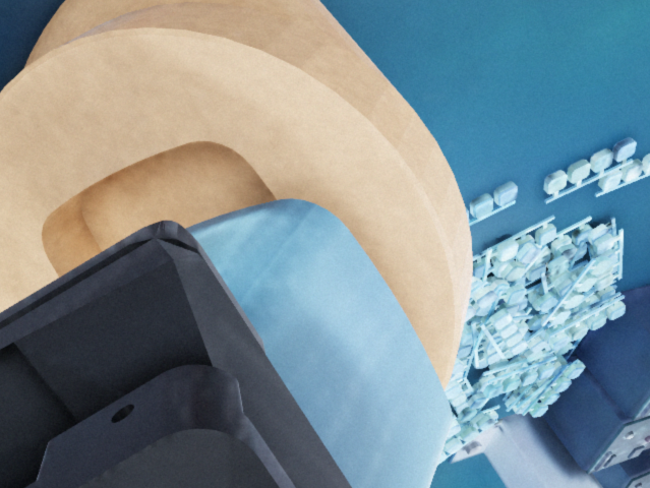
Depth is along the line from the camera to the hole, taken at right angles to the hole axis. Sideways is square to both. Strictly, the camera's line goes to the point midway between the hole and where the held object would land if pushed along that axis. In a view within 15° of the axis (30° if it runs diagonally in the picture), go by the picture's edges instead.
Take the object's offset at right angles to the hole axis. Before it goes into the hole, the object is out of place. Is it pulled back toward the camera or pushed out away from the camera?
Pulled back
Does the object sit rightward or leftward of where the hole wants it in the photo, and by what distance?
Rightward, 26.5 mm
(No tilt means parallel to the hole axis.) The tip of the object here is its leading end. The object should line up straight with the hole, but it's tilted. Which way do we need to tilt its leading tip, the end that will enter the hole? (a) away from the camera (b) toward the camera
a
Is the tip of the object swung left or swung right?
It's swung right.
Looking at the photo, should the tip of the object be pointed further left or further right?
It should be pointed further left.
